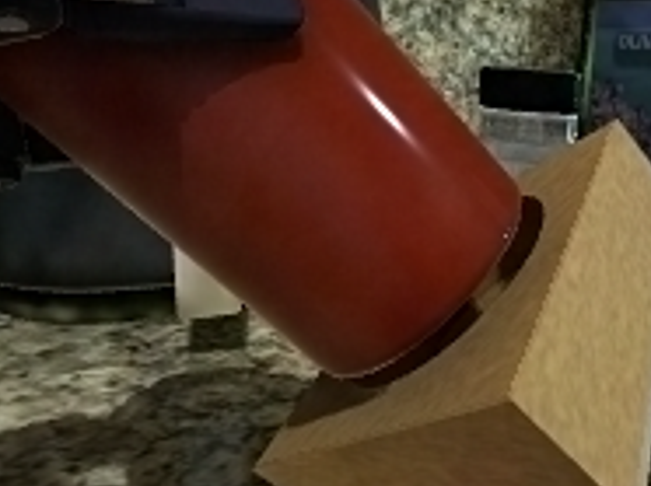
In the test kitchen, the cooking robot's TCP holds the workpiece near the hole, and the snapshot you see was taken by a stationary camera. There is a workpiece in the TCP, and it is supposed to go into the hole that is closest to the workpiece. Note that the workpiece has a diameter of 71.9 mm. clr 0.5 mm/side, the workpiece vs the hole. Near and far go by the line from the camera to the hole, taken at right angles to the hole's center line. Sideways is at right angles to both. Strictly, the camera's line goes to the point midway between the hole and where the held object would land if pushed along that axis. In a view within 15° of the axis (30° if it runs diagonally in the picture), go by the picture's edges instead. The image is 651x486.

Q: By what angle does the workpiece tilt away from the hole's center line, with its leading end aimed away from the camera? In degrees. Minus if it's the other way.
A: 1

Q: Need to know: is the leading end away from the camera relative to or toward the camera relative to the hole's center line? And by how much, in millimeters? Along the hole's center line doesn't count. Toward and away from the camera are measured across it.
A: Can't tell exactly from this view: somewhere between 10.0 mm toward and 4.0 mm away. I'd look again from closer, or from another side.
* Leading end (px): [429, 278]
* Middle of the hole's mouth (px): [445, 282]
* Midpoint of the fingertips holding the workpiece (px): [261, 63]
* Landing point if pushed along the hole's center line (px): [442, 291]
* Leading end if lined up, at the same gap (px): [432, 269]
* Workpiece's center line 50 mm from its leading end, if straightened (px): [296, 145]
